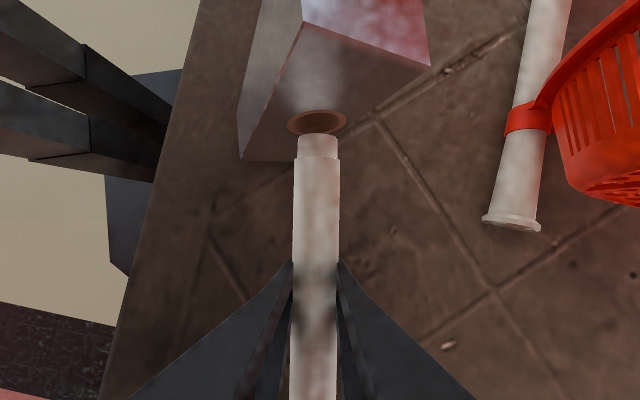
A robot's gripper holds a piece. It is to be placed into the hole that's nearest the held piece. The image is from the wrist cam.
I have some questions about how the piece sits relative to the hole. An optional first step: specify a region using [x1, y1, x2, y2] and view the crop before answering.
[180, 60, 440, 320]
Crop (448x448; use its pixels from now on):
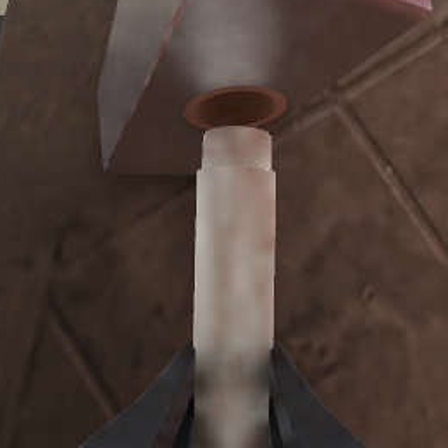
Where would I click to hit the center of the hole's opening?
(235, 111)
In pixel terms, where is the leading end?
(237, 134)
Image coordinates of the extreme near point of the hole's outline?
(233, 91)
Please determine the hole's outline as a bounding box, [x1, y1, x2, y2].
[193, 91, 276, 127]
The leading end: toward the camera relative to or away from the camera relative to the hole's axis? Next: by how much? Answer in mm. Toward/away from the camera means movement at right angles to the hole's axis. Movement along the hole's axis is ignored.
Toward, 2.9 mm
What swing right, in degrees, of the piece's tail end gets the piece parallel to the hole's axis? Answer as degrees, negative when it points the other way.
7.2
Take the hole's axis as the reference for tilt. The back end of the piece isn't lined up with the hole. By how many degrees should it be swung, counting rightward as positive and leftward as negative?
+7.2°
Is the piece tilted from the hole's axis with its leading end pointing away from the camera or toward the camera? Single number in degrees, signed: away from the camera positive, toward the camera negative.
-6.5
